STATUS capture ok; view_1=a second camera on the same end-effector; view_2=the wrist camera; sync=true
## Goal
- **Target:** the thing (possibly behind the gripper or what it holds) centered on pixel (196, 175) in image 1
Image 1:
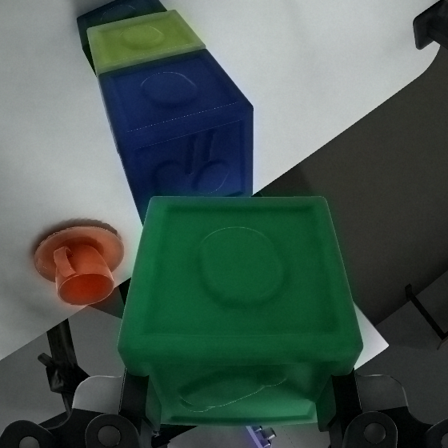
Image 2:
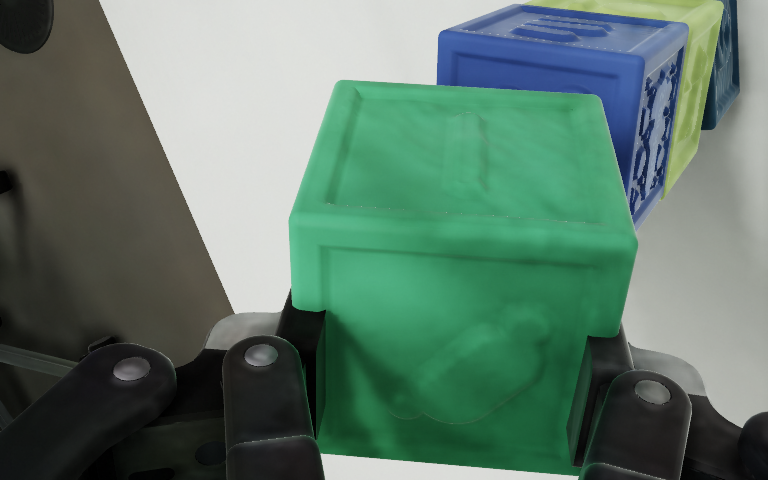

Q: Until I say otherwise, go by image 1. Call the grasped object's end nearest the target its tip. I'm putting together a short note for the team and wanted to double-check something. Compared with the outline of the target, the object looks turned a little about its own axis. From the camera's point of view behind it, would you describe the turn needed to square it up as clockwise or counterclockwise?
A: Counterclockwise
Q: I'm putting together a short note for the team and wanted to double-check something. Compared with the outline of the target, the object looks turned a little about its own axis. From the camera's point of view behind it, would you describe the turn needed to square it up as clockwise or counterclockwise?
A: Counterclockwise
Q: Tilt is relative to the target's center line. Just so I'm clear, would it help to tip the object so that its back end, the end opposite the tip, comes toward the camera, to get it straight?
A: No
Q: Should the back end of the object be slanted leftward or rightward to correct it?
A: It should be slanted rightward.
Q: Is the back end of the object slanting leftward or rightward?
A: It slants leftward.
